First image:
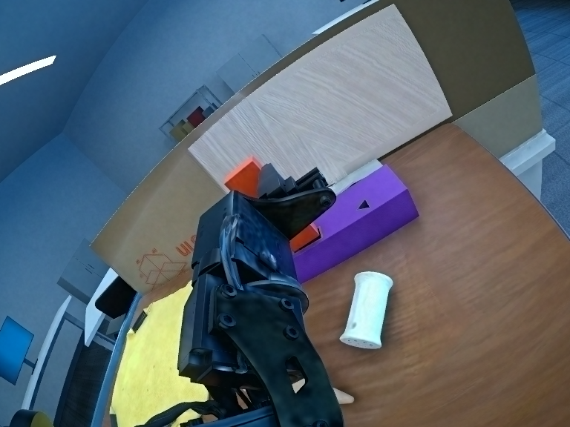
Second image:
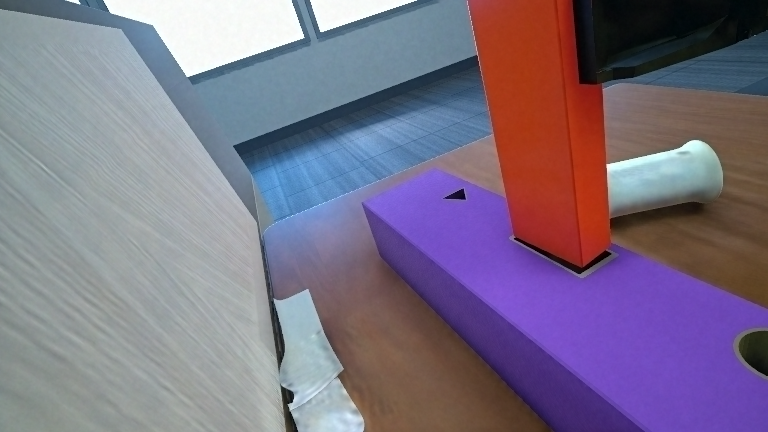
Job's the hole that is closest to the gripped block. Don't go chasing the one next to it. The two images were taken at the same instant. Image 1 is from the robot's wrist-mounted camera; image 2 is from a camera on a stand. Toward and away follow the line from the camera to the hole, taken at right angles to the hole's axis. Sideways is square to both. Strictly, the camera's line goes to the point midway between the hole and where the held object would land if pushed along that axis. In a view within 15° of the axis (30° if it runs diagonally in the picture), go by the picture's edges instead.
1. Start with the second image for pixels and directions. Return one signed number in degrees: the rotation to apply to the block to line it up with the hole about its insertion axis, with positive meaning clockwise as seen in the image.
3
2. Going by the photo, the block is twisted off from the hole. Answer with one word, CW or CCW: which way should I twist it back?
CW
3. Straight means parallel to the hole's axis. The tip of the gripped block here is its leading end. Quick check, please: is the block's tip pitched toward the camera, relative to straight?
No
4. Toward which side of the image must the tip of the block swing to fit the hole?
Left
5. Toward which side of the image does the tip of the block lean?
Right
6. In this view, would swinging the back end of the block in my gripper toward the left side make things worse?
Yes
